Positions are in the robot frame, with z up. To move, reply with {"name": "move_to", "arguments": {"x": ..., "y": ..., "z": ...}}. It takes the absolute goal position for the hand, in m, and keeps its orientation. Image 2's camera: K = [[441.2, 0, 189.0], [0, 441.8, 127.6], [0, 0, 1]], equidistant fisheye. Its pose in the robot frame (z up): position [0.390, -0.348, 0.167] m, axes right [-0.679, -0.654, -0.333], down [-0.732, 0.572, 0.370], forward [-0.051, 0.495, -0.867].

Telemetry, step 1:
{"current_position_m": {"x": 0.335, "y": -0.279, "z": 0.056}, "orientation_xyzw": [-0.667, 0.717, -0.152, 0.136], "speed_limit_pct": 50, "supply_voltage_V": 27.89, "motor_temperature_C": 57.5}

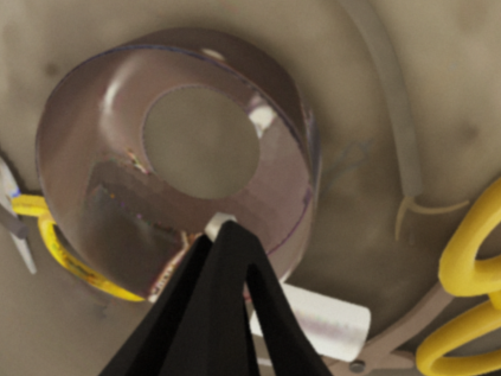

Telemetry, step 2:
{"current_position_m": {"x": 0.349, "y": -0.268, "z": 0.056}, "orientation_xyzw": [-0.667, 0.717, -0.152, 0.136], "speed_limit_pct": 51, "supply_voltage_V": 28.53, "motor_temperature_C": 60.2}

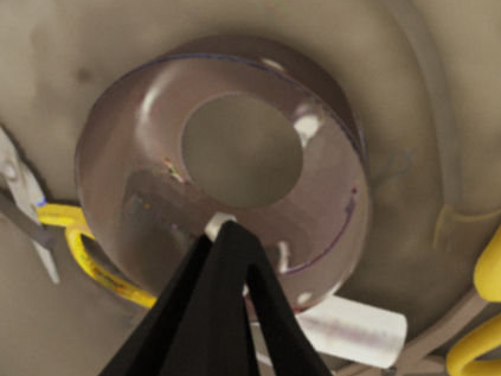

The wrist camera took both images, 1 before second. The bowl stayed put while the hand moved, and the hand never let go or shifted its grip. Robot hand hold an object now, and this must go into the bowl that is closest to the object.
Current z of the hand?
0.056
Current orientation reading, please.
[-0.667, 0.717, -0.152, 0.136]
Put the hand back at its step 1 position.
{"name": "move_to", "arguments": {"x": 0.335, "y": -0.279, "z": 0.056}}
